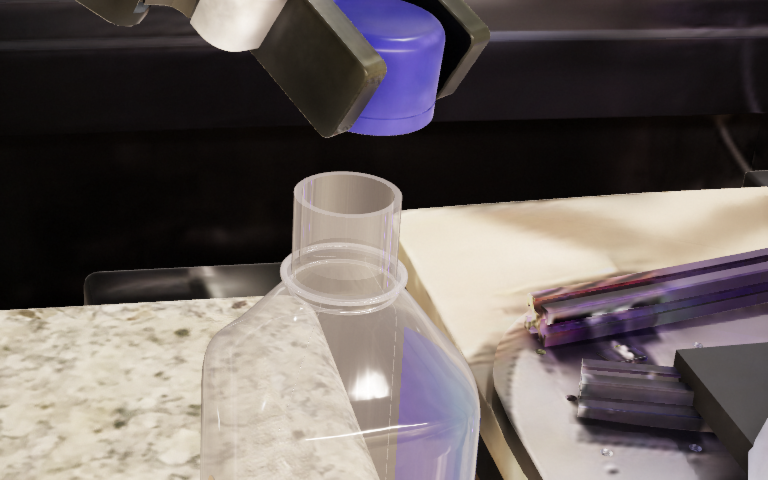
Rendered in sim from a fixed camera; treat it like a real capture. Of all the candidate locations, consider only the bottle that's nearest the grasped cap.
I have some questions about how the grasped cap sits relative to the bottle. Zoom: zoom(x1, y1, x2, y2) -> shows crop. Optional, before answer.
zoom(150, 0, 500, 350)
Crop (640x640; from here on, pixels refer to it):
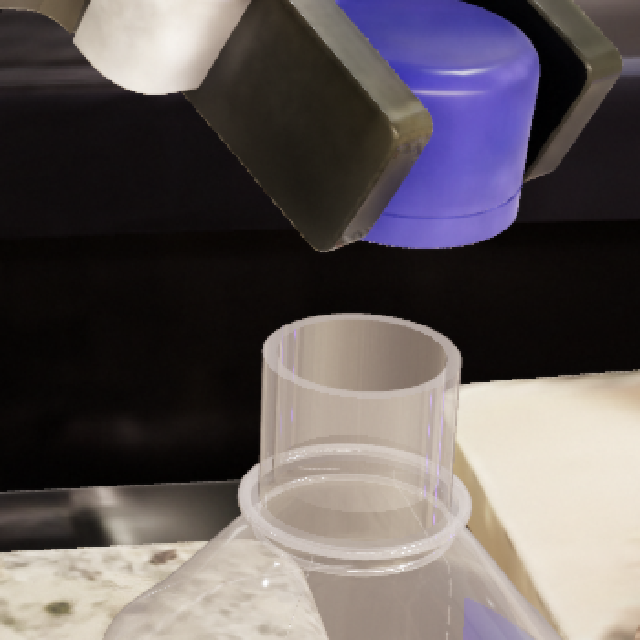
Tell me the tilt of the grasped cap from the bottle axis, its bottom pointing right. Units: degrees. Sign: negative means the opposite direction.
-3
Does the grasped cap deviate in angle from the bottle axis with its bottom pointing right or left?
left
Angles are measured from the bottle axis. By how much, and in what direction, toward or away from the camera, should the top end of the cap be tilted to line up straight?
3° away from the camera
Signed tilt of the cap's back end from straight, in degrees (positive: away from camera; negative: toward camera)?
-3°
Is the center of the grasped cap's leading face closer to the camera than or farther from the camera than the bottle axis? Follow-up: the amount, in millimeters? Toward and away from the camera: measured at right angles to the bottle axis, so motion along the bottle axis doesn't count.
farther, 2 mm
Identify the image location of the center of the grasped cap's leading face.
(398, 195)
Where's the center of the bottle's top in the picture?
(362, 354)
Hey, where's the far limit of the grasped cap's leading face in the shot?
(400, 147)
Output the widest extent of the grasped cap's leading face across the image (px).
241 px
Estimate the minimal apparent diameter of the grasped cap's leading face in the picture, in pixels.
100 px
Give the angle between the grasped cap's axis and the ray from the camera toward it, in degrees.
66°
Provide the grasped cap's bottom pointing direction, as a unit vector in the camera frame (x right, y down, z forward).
[-0.12, 0.86, 0.49]
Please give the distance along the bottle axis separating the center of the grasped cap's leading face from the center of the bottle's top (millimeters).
21 mm
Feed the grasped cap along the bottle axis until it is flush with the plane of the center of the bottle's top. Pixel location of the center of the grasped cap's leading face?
(388, 349)
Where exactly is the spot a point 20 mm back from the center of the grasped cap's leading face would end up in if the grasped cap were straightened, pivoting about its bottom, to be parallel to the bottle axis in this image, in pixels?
(407, 42)
